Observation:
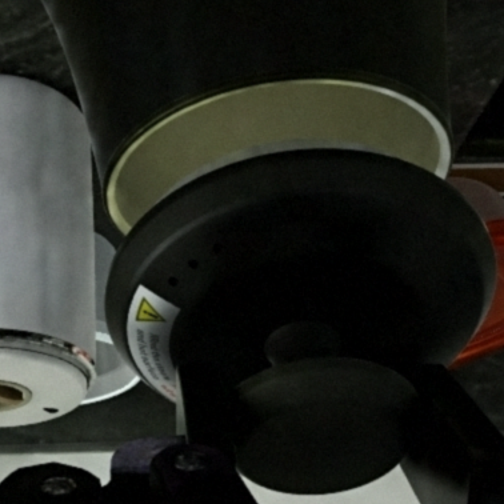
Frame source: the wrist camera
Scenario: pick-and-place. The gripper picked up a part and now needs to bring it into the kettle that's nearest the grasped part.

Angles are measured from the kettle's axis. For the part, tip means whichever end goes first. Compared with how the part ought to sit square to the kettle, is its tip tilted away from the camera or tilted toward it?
Away from the camera
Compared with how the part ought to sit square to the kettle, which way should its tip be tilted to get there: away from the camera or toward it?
Toward it
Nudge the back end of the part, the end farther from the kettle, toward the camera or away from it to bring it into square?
Away from it
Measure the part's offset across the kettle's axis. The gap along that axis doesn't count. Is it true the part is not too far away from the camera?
Yes
